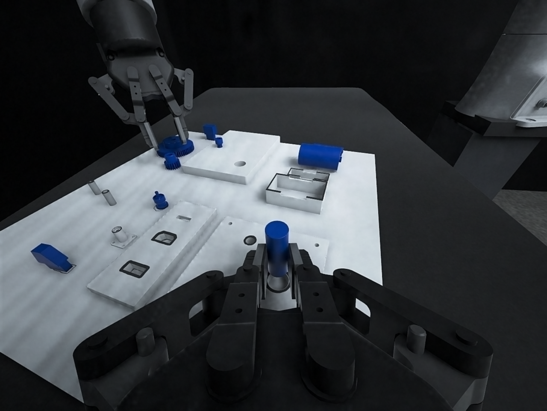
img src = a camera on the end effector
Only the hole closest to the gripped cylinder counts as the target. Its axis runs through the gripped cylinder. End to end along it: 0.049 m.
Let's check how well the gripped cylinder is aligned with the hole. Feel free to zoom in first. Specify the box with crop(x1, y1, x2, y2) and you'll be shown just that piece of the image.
crop(220, 180, 330, 290)
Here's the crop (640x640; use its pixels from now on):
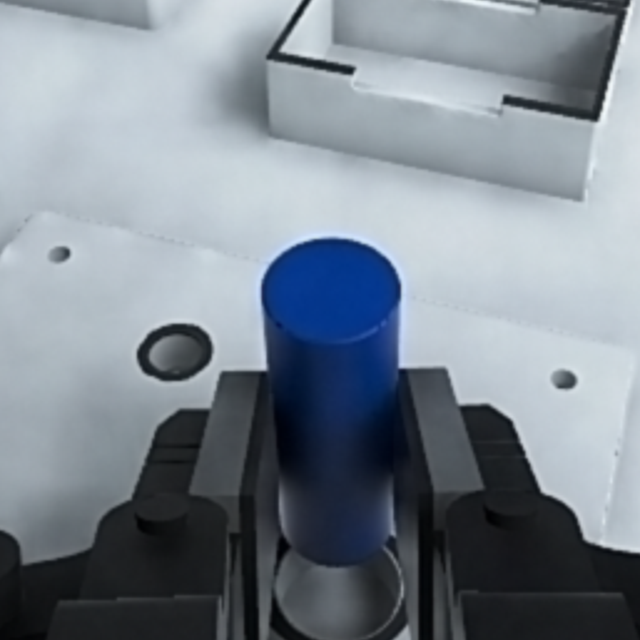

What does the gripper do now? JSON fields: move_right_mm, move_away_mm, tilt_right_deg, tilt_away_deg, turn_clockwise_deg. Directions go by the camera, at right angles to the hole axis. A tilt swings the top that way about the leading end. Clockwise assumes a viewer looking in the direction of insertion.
{"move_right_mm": 0.2, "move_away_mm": -8.9, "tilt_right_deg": 1, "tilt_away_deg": 3, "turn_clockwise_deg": 0}

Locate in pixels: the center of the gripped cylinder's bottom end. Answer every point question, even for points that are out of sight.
[337, 516]

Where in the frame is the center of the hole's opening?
[338, 584]

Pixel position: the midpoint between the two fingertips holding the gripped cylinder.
[335, 464]

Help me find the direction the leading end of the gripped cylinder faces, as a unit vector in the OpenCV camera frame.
[0.03, 0.74, 0.68]

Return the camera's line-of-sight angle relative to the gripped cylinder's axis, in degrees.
30.7 deg

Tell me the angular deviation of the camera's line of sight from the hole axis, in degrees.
31.3 deg

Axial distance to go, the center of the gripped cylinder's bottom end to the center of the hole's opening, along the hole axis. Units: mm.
2.6 mm

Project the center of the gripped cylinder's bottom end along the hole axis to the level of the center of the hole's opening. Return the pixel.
[337, 527]

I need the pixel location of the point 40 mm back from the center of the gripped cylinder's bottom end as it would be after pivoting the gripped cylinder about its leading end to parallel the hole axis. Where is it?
[337, 321]
